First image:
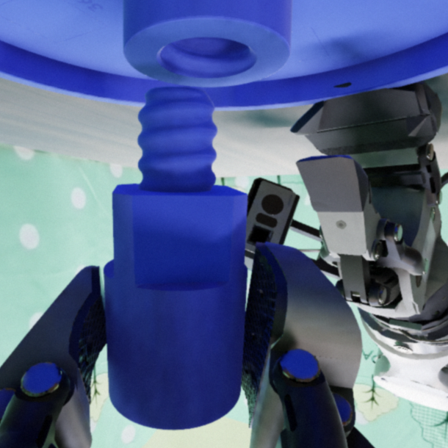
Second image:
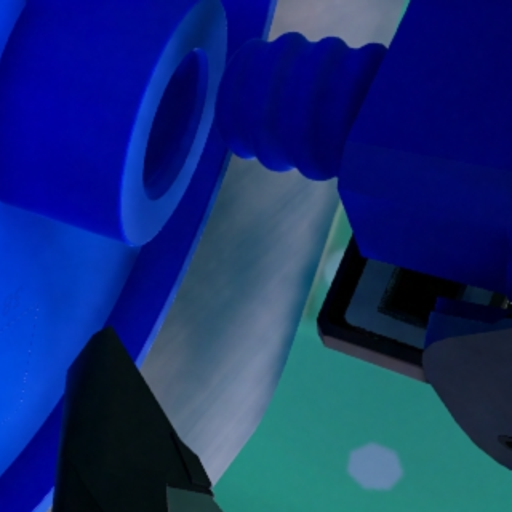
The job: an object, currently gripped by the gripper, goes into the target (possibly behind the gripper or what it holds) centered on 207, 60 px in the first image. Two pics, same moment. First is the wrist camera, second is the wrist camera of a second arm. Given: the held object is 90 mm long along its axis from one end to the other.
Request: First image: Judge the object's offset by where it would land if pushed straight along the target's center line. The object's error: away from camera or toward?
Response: Away from the camera.
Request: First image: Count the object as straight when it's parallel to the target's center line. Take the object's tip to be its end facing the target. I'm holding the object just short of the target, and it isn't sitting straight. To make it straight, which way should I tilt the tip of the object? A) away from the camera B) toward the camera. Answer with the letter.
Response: A
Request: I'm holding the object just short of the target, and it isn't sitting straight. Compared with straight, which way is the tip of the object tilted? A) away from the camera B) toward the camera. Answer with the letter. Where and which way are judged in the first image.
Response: B
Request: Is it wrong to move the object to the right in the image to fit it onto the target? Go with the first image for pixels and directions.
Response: No
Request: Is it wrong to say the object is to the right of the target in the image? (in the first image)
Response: Yes
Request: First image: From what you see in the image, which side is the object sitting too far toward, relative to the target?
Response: The left
